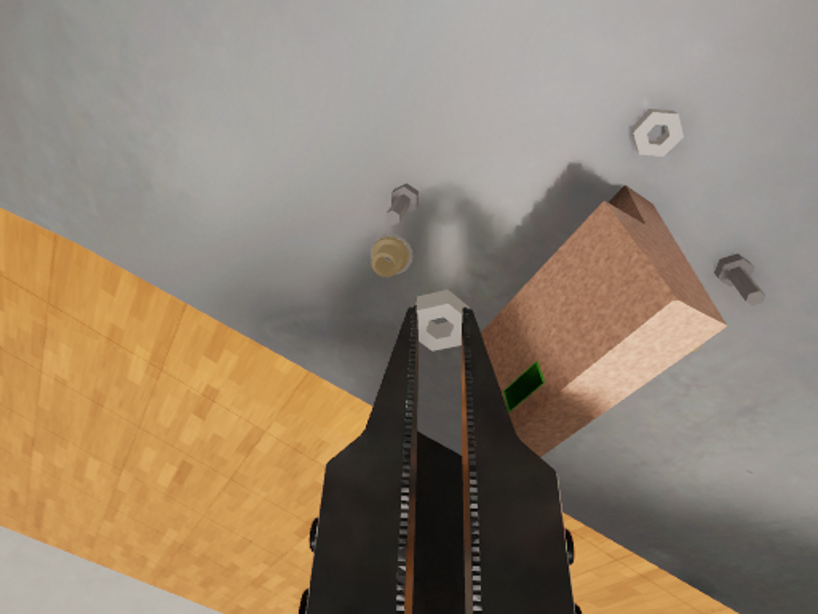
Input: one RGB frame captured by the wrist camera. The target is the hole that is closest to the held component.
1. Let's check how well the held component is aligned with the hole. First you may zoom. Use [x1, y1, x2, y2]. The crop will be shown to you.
[320, 210, 590, 480]
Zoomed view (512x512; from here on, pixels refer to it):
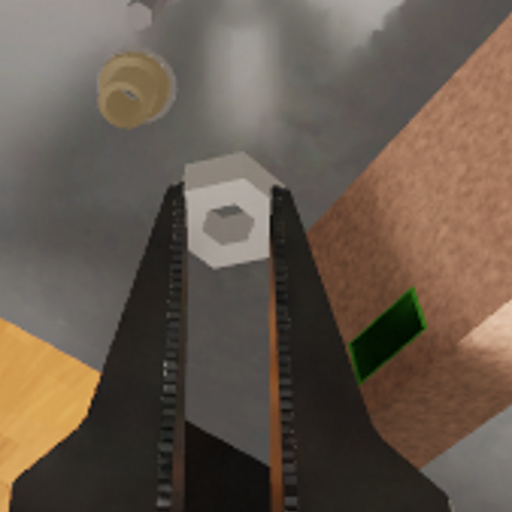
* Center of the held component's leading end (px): (269, 242)
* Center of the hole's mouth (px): (385, 336)
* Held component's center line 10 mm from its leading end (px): (205, 193)
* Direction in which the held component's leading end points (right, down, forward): [0.74, 0.57, 0.36]
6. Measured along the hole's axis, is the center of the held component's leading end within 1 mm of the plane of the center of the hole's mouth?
No
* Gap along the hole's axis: 23.3 mm
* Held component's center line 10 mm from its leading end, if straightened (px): (193, 214)
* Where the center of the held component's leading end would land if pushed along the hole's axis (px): (424, 300)
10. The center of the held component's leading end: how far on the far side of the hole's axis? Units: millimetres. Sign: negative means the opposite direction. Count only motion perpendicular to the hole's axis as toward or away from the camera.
-4.9
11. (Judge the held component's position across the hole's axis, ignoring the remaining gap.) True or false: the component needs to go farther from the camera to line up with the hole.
True
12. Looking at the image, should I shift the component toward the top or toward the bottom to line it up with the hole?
Shift it toward the bottom of the image.
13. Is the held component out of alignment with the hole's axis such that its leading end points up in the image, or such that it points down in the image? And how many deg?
Down, 15 deg
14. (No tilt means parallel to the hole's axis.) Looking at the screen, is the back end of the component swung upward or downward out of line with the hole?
upward
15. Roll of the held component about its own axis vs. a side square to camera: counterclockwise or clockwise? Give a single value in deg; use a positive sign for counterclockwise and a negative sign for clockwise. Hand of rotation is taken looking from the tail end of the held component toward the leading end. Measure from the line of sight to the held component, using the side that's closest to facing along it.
-29
